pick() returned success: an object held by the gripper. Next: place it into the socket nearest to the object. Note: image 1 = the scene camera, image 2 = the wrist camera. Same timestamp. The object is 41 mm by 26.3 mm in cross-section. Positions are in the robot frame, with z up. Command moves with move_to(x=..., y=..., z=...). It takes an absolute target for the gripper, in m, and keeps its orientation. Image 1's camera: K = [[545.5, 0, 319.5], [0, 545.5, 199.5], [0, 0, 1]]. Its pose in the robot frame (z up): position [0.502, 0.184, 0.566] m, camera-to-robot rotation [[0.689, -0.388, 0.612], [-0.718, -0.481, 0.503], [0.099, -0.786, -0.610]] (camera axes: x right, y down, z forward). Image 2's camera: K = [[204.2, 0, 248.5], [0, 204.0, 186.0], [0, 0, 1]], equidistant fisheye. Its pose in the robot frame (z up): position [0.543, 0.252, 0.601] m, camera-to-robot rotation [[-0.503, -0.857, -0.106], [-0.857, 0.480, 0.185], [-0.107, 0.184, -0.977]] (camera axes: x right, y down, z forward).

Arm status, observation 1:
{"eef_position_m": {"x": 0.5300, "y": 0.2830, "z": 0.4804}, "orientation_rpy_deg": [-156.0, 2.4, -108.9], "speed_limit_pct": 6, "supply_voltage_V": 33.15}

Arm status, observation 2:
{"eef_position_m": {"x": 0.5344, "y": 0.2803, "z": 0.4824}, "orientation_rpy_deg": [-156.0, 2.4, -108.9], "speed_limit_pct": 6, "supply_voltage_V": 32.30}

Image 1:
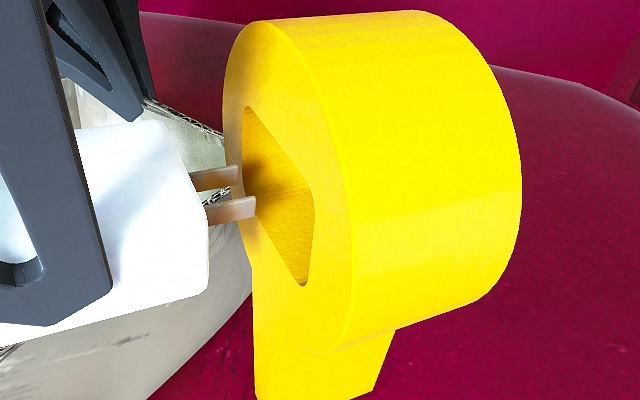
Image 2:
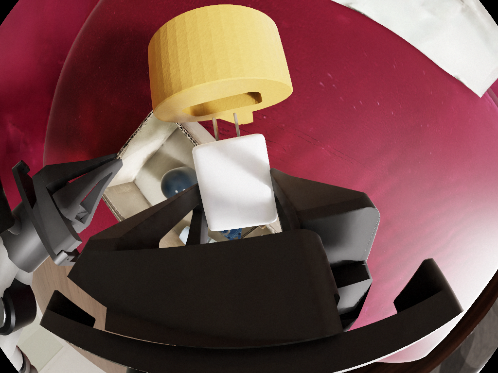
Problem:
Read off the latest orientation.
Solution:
[-156.0, 2.4, -108.9]
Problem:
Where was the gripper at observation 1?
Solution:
{"x": 0.5300, "y": 0.2830, "z": 0.4804}
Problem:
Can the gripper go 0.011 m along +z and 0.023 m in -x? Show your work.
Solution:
Now at {"x": 0.5344, "y": 0.2803, "z": 0.4824}
Move by {"x": -0.0230, "y": 0.0000, "z": 0.0110}
x: 0.5344 - 0.0230 = 0.5114
y: 0.2803 + 0.0000 = 0.2803
z: 0.4824 + 0.0110 = 0.4934
=> move_to(x=0.5114, y=0.2803, z=0.4934)
